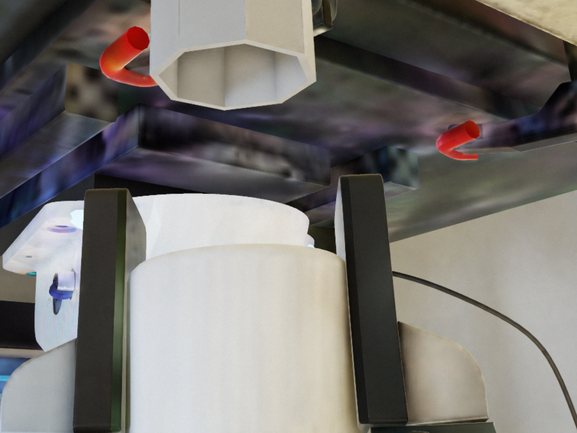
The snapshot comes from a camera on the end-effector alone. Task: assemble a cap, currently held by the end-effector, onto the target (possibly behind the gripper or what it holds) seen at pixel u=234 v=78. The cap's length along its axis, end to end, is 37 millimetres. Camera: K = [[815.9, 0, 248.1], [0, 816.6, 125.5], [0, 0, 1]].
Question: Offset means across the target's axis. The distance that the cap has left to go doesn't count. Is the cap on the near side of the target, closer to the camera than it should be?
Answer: Yes
